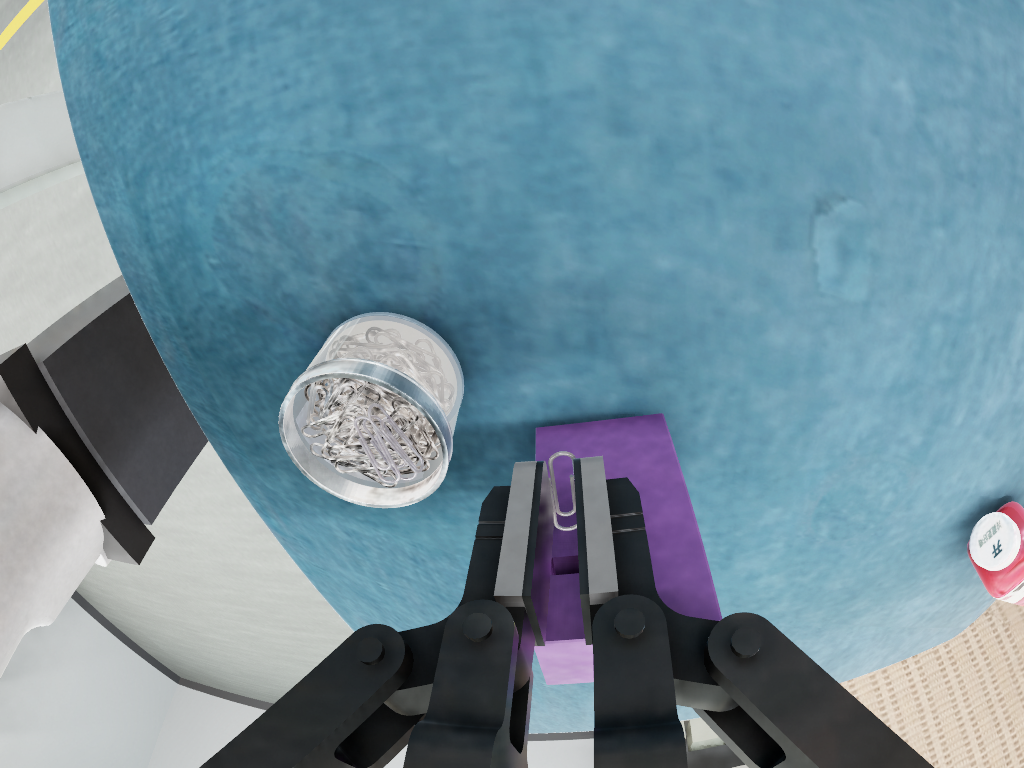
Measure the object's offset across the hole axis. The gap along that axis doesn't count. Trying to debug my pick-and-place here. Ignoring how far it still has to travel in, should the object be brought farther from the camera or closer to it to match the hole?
Closer

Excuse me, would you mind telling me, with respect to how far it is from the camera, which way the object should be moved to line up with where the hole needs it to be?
Nearer the camera

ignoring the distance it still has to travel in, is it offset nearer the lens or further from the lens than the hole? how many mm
further from the lens, 1 mm

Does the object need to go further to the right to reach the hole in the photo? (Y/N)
N
